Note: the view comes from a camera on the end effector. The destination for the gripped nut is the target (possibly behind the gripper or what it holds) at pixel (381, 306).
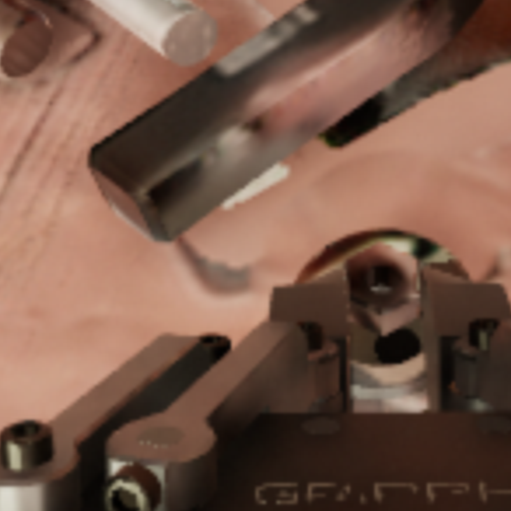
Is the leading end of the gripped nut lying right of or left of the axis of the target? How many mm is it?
0 mm
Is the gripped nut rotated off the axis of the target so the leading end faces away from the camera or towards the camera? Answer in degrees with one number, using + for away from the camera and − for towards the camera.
+2.6
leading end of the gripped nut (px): (380, 301)
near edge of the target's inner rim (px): (389, 365)
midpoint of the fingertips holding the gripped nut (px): (380, 273)
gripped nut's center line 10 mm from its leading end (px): (381, 276)
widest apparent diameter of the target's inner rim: 129 px
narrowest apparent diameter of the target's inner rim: 114 px
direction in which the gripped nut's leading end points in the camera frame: [0.01, 0.63, 0.77]
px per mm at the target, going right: 5.1
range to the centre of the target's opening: 23.9 cm
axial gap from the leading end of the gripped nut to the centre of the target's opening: 2 mm
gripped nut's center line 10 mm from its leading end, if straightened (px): (377, 274)
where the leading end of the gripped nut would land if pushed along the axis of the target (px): (381, 306)
